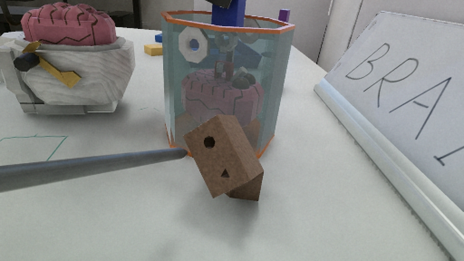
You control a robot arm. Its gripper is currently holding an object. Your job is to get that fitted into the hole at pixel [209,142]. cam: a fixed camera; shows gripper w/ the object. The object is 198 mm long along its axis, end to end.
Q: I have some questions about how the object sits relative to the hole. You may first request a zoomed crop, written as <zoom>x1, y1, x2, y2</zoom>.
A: <zoom>130, 100, 240, 210</zoom>
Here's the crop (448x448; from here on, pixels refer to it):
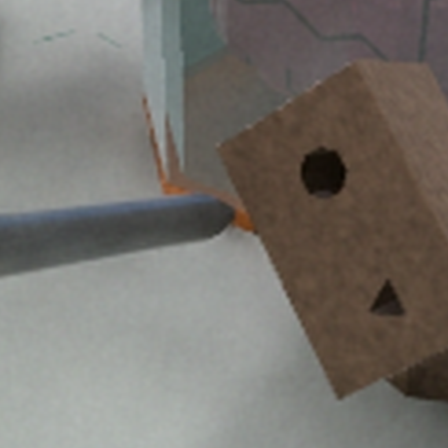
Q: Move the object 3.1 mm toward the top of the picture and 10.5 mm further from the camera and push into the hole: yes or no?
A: No. That move goes the wrong way. Move the object 3.1 mm toward the top of the picture and 10.5 mm nearer to the camera. Then slide it straight in.
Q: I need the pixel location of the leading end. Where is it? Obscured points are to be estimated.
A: (230, 213)
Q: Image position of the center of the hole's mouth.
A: (323, 173)
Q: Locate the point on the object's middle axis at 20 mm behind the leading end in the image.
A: (144, 225)
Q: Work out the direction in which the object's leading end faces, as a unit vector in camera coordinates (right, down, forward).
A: [0.34, 0.00, 0.94]
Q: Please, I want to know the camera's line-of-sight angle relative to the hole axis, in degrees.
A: 26.8
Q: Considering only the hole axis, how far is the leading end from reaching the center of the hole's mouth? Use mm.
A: 8.6 mm
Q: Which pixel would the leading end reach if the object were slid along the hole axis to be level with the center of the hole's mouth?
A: (262, 206)
